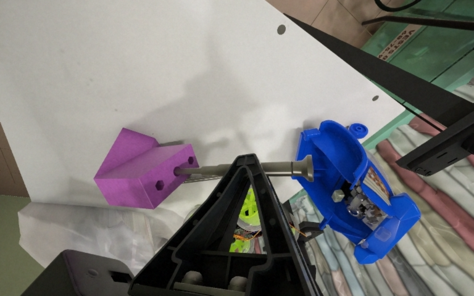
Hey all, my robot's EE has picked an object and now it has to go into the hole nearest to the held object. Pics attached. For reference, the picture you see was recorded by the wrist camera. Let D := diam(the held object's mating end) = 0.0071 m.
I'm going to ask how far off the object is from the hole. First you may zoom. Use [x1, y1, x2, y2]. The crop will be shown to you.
[130, 130, 230, 230]
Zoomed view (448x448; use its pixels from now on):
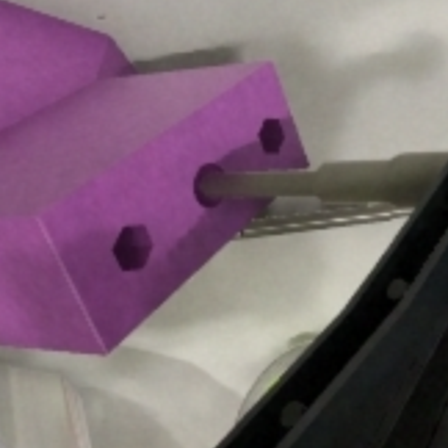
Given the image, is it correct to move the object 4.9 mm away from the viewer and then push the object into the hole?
Yes. It's already straight, so go ahead.
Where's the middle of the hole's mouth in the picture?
(210, 185)
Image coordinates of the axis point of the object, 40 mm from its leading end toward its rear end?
(382, 181)
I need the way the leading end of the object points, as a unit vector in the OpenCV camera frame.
[-0.90, 0.08, 0.43]
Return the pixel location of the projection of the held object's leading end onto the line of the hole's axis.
(217, 185)
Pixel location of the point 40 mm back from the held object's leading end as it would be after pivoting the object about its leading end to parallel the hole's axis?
(383, 180)
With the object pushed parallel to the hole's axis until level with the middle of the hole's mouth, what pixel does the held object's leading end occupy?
(190, 185)
